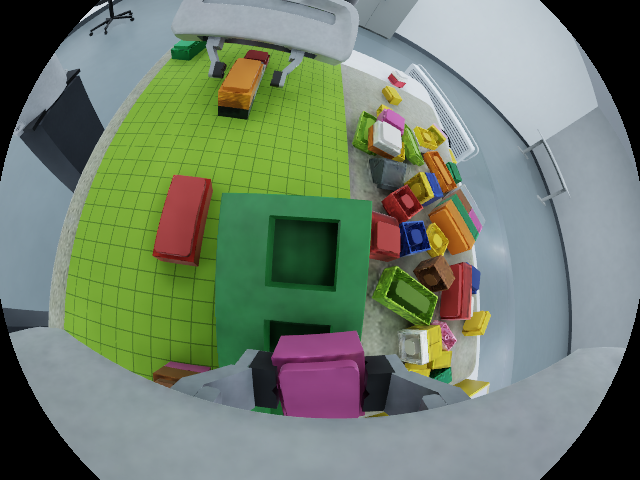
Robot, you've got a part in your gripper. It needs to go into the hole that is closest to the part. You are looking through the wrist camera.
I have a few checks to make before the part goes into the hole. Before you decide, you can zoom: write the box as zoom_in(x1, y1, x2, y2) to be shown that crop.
zoom_in(240, 270, 420, 450)
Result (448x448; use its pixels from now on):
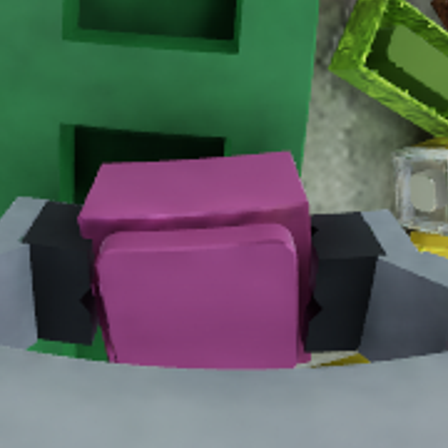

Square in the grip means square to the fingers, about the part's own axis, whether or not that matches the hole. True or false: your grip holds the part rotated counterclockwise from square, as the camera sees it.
True

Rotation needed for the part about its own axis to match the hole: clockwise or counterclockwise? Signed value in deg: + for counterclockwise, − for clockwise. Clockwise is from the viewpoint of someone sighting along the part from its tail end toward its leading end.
-9

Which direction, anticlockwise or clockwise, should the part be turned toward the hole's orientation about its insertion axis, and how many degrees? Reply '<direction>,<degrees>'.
clockwise,9

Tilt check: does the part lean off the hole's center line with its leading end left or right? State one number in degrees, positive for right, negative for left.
1

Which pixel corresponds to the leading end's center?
(203, 237)

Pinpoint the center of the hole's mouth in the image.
(140, 207)

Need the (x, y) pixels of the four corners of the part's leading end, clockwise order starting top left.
(101, 162), (290, 149), (295, 296), (125, 307)

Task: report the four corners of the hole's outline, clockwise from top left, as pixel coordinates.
(59, 122), (231, 137), (217, 279), (59, 264)

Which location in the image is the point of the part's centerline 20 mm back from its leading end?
(201, 306)

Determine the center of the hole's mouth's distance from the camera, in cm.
11.2 cm

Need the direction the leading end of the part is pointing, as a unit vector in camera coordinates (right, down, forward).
[0.01, 0.00, 1.00]

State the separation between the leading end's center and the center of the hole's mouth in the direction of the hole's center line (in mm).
11.0 mm

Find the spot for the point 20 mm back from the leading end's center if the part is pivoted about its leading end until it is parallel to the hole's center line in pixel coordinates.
(204, 303)

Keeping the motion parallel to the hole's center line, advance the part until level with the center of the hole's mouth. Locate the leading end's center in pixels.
(202, 209)
